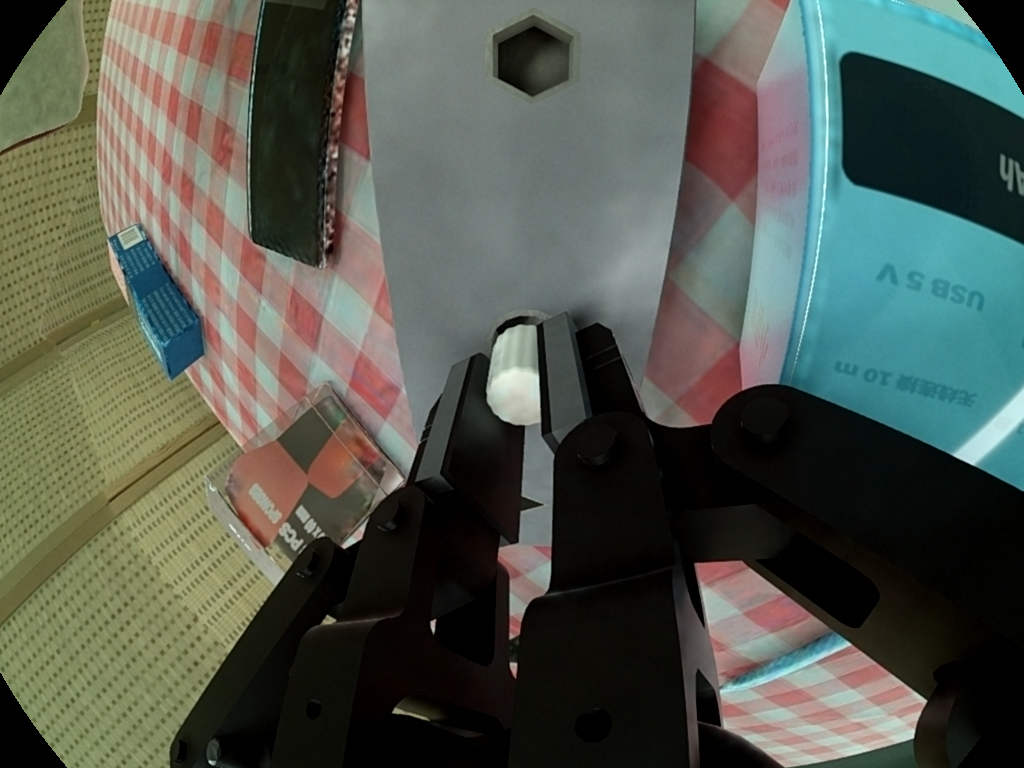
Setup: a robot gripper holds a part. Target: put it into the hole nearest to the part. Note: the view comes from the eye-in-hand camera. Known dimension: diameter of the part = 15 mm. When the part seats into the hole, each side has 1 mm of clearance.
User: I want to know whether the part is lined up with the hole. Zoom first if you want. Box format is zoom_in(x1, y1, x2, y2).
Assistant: zoom_in(440, 300, 620, 480)
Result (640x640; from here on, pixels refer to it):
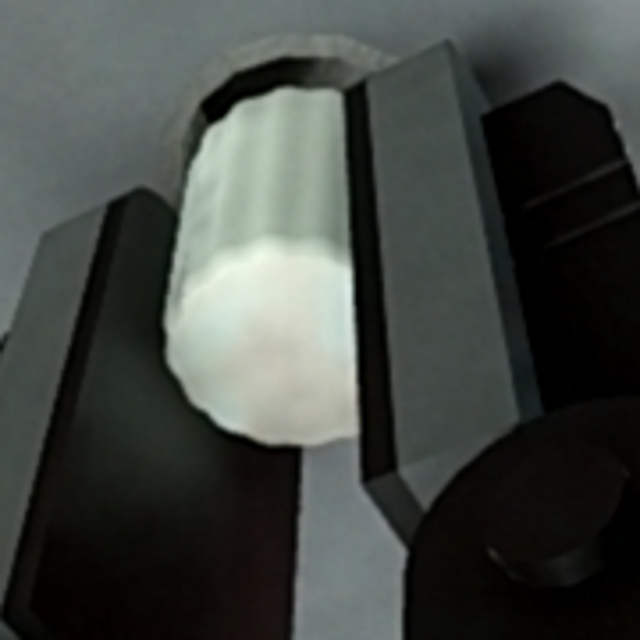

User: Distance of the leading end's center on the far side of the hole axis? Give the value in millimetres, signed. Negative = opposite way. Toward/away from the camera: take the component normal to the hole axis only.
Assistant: -0.3

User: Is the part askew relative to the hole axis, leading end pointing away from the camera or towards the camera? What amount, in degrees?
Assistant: 3° away

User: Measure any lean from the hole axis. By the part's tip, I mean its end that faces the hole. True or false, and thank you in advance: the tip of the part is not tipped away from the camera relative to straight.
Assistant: False

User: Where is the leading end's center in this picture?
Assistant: [305, 184]

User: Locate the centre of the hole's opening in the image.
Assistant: [307, 166]

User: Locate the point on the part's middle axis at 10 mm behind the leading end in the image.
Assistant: [299, 268]

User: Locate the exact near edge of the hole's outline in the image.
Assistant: [313, 54]

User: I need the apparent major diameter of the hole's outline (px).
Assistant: 254

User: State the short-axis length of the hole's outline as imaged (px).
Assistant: 210

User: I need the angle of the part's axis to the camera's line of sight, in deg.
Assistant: 30

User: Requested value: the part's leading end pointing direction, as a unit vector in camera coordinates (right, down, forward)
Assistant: [0.06, -0.57, 0.82]

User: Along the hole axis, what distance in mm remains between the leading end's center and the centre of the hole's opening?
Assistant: 2.6 mm

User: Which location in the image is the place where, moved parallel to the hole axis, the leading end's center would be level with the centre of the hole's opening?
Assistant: [306, 163]

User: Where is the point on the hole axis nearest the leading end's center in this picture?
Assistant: [306, 187]

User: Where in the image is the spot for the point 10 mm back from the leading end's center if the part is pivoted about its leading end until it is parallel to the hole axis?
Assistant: [299, 276]
